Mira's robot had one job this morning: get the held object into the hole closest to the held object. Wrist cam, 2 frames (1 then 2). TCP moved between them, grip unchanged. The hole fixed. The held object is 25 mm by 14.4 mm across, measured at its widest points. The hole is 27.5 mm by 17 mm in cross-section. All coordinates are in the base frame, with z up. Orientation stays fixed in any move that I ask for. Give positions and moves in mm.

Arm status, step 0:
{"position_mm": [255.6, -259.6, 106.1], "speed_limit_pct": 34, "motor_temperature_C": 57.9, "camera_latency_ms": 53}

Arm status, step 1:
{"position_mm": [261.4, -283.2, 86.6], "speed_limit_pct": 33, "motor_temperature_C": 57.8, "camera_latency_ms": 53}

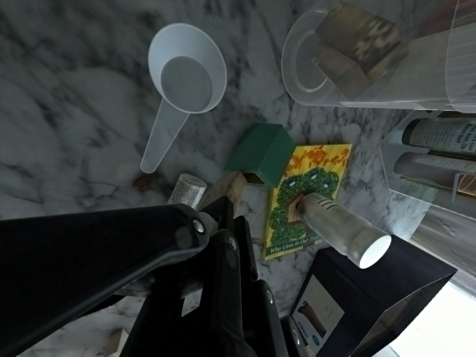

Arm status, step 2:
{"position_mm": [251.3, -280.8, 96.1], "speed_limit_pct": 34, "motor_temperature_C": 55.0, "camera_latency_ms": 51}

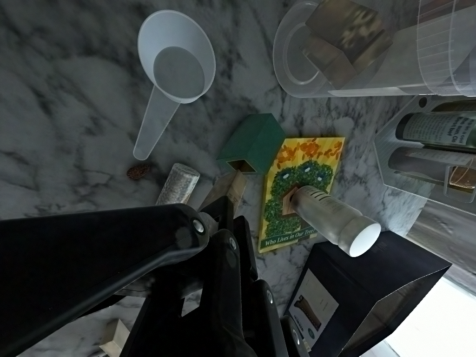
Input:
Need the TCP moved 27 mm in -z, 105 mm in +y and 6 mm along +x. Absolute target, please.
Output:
[257.3, -175.8, 69.1]
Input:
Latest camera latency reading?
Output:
51 ms
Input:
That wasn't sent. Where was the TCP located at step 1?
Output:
[261.4, -283.2, 86.6]
